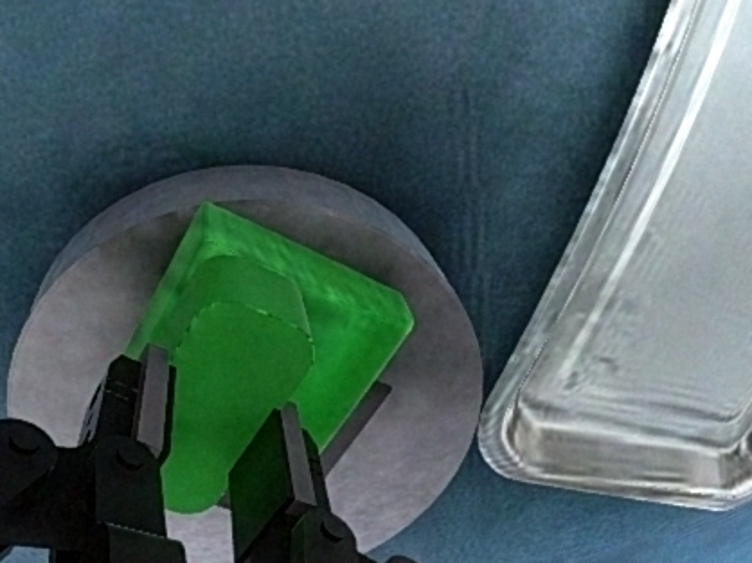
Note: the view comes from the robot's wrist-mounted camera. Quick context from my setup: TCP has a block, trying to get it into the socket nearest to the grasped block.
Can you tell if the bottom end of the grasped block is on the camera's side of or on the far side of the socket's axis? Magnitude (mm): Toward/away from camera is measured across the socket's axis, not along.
Camera's side, 35.4 mm
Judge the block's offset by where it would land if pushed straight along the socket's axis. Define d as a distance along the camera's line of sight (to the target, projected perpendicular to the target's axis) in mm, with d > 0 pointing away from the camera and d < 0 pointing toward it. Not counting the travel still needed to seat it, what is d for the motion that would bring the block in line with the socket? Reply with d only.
35.4
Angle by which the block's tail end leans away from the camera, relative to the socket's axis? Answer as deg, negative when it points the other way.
0
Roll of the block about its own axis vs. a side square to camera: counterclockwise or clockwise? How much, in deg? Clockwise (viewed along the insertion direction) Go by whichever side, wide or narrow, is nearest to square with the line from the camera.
Clockwise, 34°
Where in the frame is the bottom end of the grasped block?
[251, 339]
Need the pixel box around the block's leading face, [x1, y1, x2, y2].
[108, 198, 402, 452]
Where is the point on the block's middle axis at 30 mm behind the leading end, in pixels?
[258, 401]
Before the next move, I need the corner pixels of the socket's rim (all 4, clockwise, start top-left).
[201, 305], [394, 387], [285, 528], [111, 469]
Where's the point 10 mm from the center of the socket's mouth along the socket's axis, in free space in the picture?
[250, 451]
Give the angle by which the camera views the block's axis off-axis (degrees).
32°
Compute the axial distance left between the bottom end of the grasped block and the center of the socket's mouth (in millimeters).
1.9 mm
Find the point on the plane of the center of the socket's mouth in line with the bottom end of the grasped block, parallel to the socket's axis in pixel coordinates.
[251, 335]
